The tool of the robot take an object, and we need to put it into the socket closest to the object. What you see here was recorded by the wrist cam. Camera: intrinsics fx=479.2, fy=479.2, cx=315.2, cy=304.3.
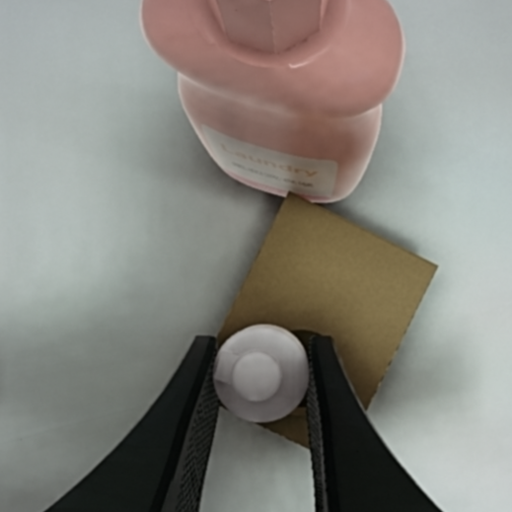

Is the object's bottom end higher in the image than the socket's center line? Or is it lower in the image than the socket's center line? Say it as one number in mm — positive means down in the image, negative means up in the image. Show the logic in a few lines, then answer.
Leading end at (264, 367), socket at (300, 372)
Gap along the axis ≈ 9.7 mm
Pushed straight in, it lands at (267, 363)
Its miss has a component of 9.7 px up in the image
Scale that way ≈ 3.19 px/mm
Offset = 9.7 / 3.19 = 3.0 mm
So: -3.0

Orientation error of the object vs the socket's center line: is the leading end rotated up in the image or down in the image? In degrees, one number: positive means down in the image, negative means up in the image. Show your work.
Leading end at (264, 367)
10 mm back along its center line: (262, 372)
If it were straight, that would be at (261, 373)
The difference has a component of 0.6 px up in the image
At about 3.68 px/mm, that's 0.6 / 3.68 = 0.2 mm
Its tail end leans asin(0.2 / 10) = 1° that way, so its leading end points down in the image
So: +1
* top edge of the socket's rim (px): (300, 329)
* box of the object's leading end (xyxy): [221, 324, 308, 410]
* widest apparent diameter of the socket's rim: 86 px
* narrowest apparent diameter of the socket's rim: 85 px
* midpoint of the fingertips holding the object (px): (263, 357)
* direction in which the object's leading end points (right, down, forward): [-0.03, 0.00, 1.00]
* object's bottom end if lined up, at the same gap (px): (300, 377)
